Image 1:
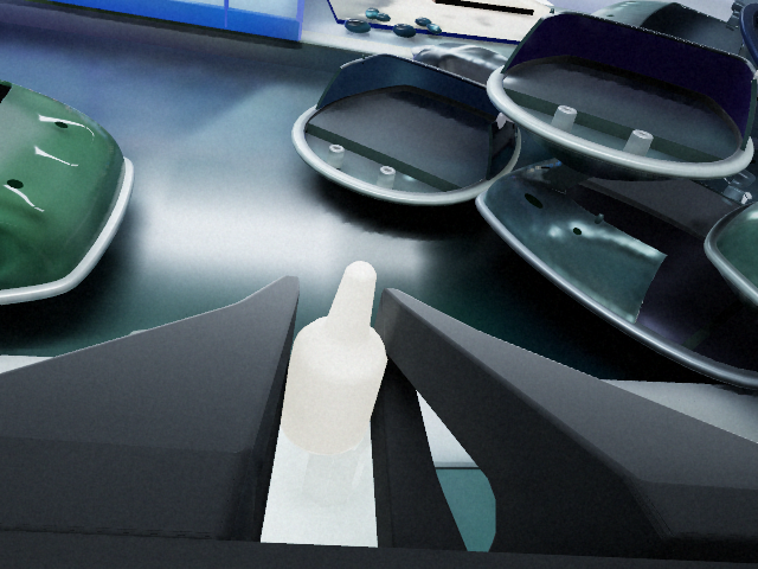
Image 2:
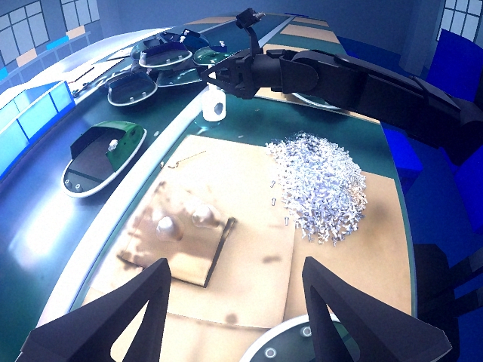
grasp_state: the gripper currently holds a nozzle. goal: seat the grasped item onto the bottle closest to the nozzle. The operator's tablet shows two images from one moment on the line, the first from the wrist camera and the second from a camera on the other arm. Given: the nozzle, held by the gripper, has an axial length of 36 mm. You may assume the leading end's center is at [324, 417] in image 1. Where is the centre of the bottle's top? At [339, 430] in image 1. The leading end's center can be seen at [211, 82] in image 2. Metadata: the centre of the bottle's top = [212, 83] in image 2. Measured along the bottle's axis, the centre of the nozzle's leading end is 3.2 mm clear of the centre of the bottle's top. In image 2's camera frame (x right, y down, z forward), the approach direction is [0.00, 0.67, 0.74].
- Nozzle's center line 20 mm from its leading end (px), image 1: [340, 341]
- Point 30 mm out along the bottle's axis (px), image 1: [365, 319]
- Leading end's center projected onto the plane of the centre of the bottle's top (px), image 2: [211, 84]
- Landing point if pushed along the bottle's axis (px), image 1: [322, 427]

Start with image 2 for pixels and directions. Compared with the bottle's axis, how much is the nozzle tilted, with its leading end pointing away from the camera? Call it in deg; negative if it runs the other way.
-1

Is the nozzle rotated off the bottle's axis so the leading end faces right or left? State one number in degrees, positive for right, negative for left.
+1

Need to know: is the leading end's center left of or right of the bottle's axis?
Left

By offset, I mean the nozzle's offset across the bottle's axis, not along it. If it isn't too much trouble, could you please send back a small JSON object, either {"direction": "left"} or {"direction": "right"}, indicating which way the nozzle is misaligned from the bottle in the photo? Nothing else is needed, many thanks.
{"direction": "left"}

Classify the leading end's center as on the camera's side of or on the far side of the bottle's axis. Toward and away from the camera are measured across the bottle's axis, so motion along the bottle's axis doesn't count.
Camera's side

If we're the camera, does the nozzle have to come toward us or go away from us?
away from us
